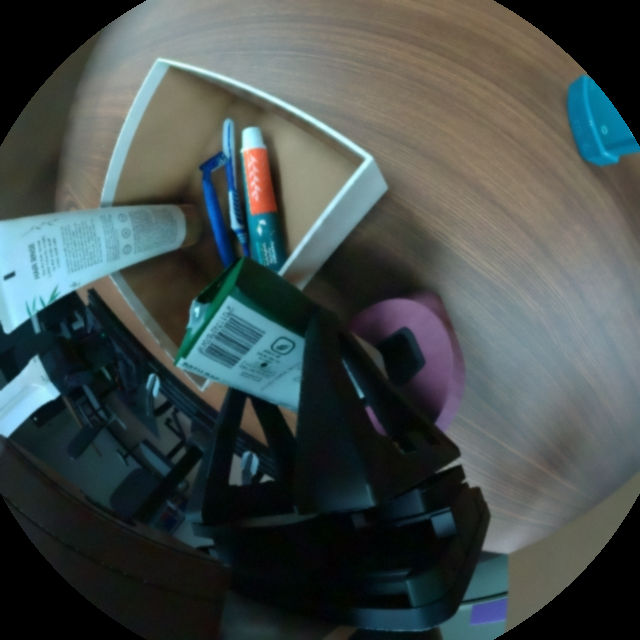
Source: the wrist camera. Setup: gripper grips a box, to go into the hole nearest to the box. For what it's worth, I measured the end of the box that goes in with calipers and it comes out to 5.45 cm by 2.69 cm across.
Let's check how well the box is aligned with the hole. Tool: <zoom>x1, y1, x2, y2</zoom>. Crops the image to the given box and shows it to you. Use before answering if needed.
<zoom>170, 210, 510, 550</zoom>
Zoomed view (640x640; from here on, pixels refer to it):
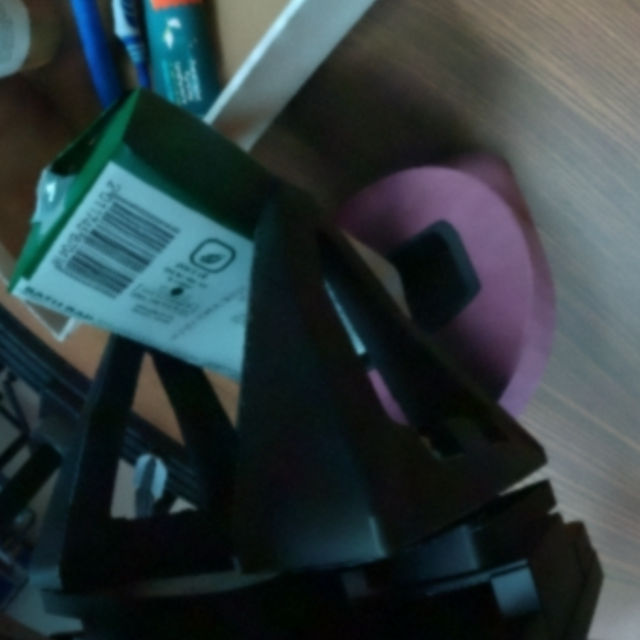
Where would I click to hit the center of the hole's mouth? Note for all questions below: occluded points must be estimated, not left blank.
(378, 311)
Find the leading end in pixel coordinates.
(331, 333)
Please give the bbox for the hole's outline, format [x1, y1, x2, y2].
[310, 234, 466, 379]
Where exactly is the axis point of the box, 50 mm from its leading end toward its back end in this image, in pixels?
(195, 264)
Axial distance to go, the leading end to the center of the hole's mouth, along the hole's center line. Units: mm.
6.5 mm
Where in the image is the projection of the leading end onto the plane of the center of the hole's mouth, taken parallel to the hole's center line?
(346, 338)
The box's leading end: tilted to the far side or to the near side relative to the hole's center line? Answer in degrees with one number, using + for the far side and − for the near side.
1.4
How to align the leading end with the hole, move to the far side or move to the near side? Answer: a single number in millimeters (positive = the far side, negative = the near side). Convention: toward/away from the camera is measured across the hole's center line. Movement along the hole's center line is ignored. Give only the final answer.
-8.3
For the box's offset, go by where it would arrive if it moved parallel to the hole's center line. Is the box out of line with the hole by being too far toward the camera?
No
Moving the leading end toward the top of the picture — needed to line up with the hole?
yes
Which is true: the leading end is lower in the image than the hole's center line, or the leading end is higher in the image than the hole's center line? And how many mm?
lower, 11.4 mm
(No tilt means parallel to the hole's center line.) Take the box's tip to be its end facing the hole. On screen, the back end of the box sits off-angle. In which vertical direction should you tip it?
Down
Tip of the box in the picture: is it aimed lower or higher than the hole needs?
lower
